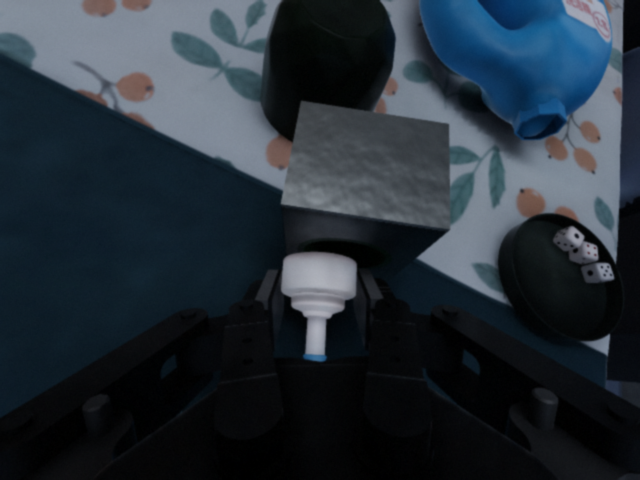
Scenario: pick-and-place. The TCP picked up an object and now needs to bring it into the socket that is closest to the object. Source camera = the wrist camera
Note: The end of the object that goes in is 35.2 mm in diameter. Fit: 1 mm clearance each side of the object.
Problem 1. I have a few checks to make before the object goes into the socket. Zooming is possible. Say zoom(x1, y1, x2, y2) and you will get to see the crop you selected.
zoom(230, 200, 430, 400)
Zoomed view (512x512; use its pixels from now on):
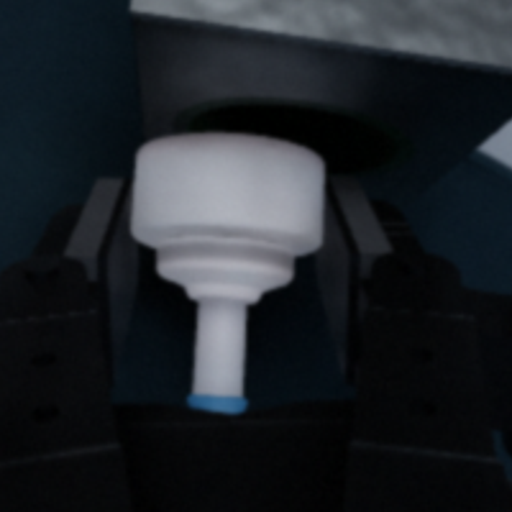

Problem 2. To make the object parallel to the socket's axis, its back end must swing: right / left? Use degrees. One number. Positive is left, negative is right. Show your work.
Leading end at [230, 160]
30 mm back along its center line: [222, 325]
If it were straight, that would be at [207, 324]
The difference has a component of 14.3 px right
At about 5.72 px/mm, that's 14.3 / 5.72 = 2.5 mm
Its back end leans asin(2.5 / 30) = 5° that way, so its leading end points left
Answer: 5

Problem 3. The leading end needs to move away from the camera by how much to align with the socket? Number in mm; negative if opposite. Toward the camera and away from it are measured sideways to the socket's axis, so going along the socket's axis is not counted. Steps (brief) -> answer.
Leading end at [230, 160], socket at [291, 142]
Gap along the axis ≈ 2.0 mm
Pushed straight in, it lands at [231, 150]
Its miss has a component of 15.1 px farther from the camera
Scale that way ≈ 1.66 px/mm
Offset = 15.1 / 1.66 = 9.1 mm
Answer: -9.1

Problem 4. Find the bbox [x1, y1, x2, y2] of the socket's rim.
[187, 103, 397, 174]

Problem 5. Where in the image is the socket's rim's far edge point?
[284, 171]

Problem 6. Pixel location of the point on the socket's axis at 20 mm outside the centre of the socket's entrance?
[278, 254]

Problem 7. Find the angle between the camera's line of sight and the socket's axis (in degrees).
72 deg

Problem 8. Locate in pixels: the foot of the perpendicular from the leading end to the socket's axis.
[290, 153]
